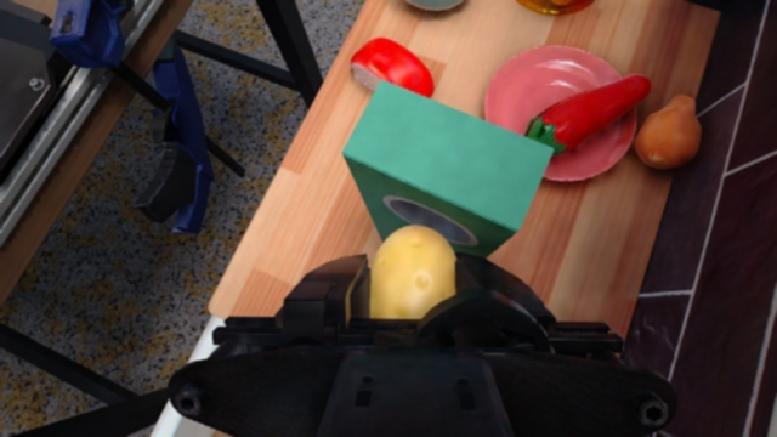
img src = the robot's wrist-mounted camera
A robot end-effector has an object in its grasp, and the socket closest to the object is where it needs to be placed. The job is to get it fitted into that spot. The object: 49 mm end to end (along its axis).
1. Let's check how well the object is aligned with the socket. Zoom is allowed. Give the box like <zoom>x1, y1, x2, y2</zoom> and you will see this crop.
<zoom>300, 120, 520, 340</zoom>
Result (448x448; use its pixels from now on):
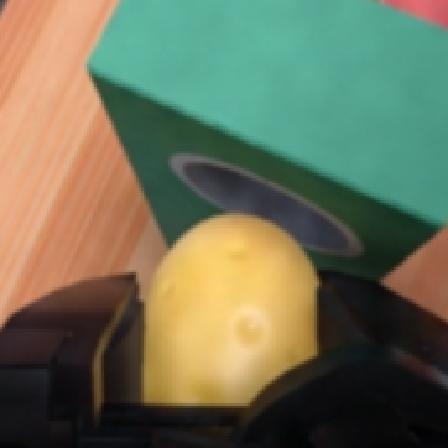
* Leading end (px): (240, 215)
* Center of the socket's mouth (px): (264, 207)
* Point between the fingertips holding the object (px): (230, 338)
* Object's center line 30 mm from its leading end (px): (229, 388)
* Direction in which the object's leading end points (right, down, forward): [0.08, -0.97, 0.24]
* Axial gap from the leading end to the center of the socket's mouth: 3.0 mm
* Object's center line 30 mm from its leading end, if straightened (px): (165, 370)
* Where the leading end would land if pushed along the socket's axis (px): (247, 200)

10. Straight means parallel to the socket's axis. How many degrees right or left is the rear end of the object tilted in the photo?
22° right.

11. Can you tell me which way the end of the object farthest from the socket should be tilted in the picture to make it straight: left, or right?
Left

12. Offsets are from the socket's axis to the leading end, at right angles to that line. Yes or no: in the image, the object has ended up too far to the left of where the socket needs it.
Yes

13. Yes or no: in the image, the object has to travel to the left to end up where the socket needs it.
No

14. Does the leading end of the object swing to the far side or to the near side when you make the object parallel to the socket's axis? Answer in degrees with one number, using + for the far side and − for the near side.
-2
